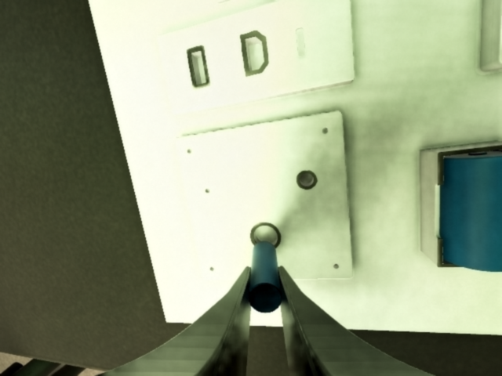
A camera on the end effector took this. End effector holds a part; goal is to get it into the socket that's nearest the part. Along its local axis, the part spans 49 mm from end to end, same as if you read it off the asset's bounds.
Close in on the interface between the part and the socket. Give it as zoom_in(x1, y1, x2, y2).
zoom_in(190, 210, 300, 320)
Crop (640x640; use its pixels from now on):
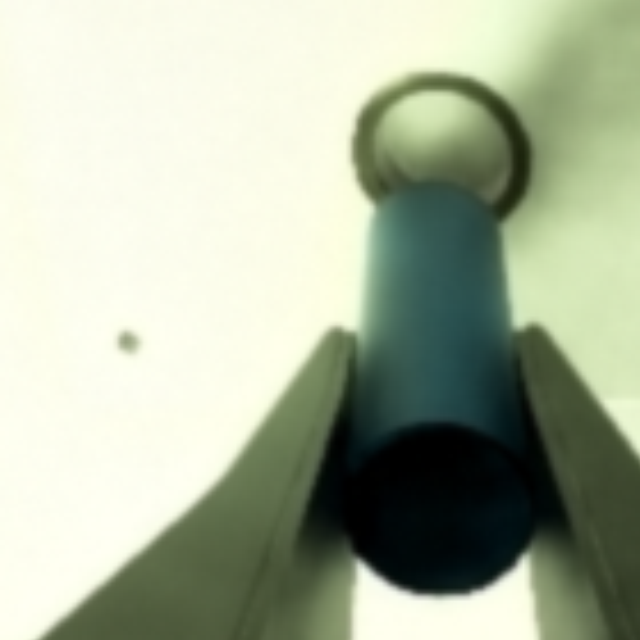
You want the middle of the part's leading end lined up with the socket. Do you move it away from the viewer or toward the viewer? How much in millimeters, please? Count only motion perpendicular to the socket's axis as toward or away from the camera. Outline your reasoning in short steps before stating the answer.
Leading end at [433, 242], socket at [441, 157]
Gap along the axis ≈ 6.4 mm
Pushed straight in, it lands at [441, 217]
Its miss has a component of 56.3 px away from the viewer
Scale that way ≈ 7.49 px/mm
Offset = 56.3 / 7.49 = 7.5 mm
Answer: 7.5 mm toward
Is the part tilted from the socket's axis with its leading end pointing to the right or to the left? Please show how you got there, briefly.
Leading end at [433, 242]
30 mm back along its center line: [436, 384]
If it were straight, that would be at [387, 390]
The difference has a component of 44.1 px to the right
At about 10.63 px/mm, that's 44.1 / 10.63 = 4.1 mm
Its back end leans asin(4.1 / 30) = 8° that way, so its leading end points to the left
Answer: Left
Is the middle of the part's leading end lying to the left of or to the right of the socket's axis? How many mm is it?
2.3 mm right
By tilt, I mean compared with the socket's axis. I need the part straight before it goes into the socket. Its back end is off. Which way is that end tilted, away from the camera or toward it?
Toward the camera.
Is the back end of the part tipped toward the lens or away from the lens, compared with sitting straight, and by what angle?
Toward the lens, 4°
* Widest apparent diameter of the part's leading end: 137 px
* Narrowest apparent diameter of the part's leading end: 126 px
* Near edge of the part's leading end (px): [453, 180]
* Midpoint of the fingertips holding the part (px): [427, 354]
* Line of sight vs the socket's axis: 26°
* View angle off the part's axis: 26°
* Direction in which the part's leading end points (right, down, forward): [0.05, -0.18, 0.98]
